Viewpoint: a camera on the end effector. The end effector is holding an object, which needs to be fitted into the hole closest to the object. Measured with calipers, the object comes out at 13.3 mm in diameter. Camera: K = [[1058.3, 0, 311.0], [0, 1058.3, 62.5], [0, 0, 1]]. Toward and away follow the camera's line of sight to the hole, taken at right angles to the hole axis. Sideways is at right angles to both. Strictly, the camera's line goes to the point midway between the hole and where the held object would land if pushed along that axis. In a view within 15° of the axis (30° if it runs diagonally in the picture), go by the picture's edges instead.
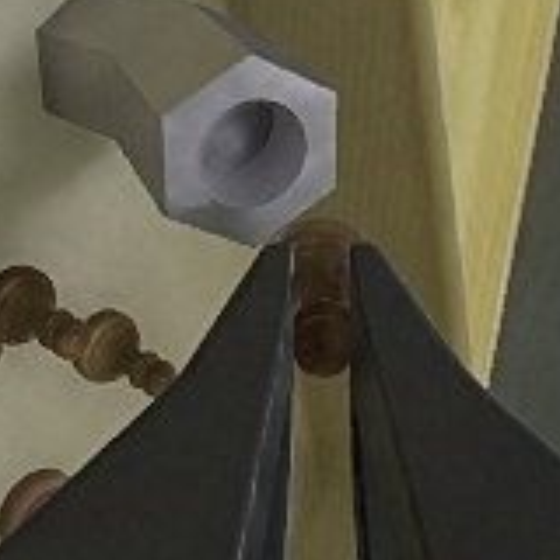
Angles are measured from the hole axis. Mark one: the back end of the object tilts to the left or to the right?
left

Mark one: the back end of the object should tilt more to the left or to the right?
right

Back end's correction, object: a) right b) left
a

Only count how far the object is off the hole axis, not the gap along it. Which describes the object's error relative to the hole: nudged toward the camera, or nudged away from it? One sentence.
It's nudged away from the camera.

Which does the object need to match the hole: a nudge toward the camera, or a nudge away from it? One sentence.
It needs a nudge toward the camera.
